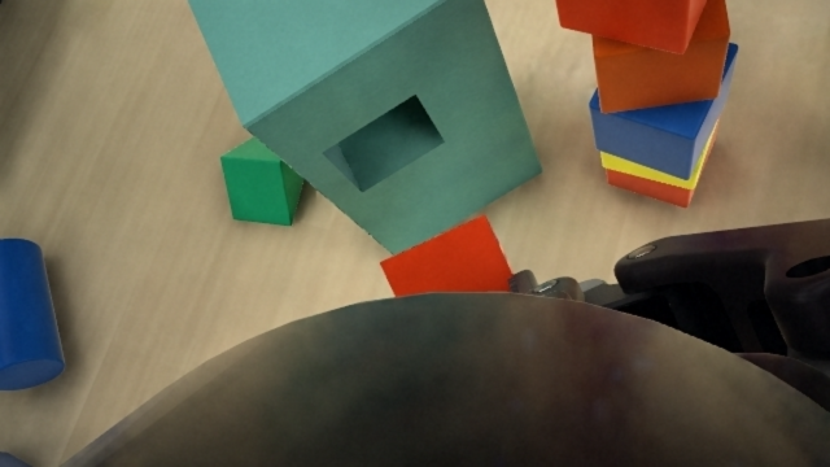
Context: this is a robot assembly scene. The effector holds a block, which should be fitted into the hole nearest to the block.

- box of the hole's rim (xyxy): [321, 94, 445, 192]
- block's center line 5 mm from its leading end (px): [451, 271]
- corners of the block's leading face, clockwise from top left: [378, 262], [484, 213], [503, 249], [411, 291]
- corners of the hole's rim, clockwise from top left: [321, 152], [415, 94], [445, 142], [362, 192]
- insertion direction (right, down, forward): [-0.43, -0.80, 0.42]
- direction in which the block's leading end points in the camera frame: [-0.33, -0.85, 0.41]
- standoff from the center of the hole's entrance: 39 mm
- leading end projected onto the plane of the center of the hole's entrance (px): [386, 147]
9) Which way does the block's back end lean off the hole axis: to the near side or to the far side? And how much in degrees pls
0°
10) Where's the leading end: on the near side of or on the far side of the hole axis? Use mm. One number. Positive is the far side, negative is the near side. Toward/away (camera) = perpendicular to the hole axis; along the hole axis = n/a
0
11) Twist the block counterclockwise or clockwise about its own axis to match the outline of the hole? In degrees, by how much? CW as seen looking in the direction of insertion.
2° counterclockwise
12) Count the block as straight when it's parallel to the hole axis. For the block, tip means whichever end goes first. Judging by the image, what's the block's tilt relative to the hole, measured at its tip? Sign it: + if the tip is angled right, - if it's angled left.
6°
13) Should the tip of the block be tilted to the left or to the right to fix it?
The tip should be tilted to the left.
